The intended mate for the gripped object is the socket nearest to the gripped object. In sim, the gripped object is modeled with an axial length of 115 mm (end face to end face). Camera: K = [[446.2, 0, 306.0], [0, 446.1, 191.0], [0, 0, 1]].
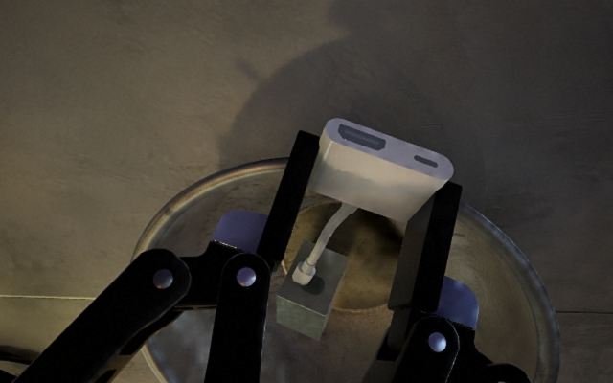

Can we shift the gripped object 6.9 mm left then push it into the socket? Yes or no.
No. That move goes the wrong way. Swing the gripped object's rear end 11° left and 3° away from the camera, pivoting on its leading end. Shift the gripped object 6.9 mm right. Then slide it straight in.
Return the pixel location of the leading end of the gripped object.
x=297, y=282
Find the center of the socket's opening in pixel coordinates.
x=311, y=283
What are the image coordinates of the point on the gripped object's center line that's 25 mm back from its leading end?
x=309, y=264
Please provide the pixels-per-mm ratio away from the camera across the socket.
1.9
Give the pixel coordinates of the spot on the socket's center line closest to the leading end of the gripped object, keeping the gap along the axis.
x=312, y=282
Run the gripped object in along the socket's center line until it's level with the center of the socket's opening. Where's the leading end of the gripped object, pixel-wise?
x=297, y=284
